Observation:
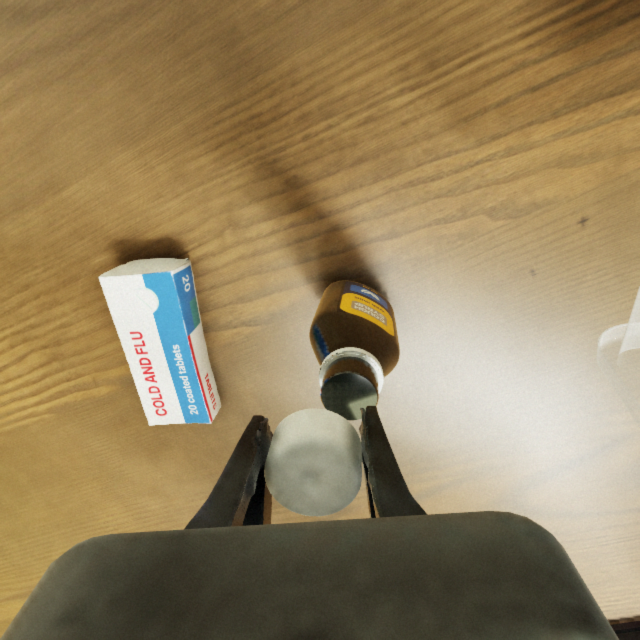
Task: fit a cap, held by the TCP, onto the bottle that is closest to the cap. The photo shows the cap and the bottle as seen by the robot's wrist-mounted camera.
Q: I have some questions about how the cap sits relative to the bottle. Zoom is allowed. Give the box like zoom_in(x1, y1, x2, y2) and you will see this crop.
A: zoom_in(220, 300, 420, 500)
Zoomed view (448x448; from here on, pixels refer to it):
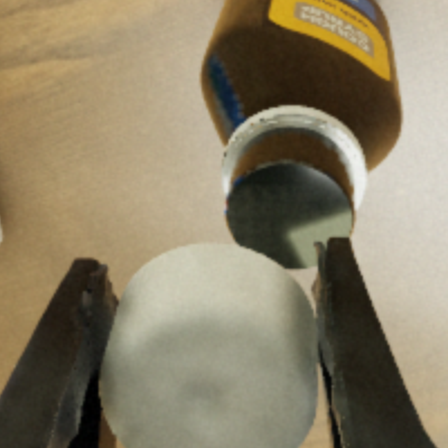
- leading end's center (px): (215, 330)
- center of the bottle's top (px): (288, 218)
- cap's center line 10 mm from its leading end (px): (210, 374)
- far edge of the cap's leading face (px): (205, 412)
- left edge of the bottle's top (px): (223, 207)
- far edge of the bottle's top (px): (280, 271)
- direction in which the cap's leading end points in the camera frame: [0.07, -0.31, 0.95]
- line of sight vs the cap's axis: 36.3°
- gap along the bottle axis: 37.6 mm
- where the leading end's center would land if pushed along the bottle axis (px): (242, 195)
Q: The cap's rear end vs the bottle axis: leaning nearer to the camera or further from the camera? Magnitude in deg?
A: 5.3° nearer
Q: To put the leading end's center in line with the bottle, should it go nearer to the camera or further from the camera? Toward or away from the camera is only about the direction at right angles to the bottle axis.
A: further
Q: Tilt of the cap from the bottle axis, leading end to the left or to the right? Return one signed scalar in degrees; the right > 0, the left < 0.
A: -2.6
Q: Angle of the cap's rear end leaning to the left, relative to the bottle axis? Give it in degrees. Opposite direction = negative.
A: -2.6
